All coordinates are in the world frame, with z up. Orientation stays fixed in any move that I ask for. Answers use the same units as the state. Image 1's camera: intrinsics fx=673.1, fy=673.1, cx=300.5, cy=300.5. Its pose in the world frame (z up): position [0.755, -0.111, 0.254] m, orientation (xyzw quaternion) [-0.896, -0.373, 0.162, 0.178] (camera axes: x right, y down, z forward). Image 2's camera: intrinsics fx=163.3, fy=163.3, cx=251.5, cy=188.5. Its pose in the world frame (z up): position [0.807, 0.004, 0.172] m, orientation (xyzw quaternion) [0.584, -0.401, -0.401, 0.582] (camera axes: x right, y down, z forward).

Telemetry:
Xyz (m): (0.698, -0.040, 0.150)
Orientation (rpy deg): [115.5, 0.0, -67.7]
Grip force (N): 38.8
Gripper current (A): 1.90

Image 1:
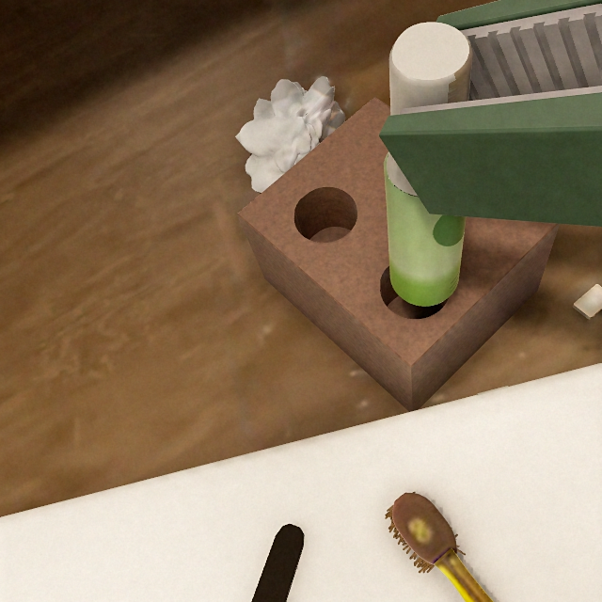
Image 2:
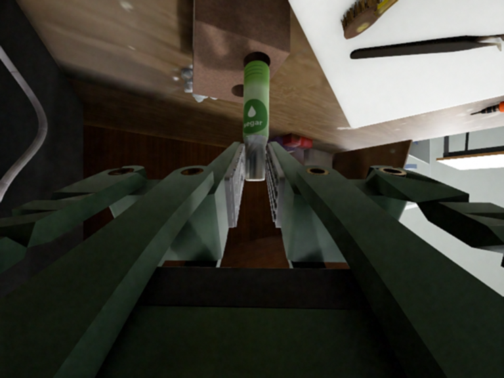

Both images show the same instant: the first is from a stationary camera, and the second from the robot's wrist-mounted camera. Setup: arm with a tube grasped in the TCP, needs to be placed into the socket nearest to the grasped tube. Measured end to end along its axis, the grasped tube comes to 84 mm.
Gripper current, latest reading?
1.90 A
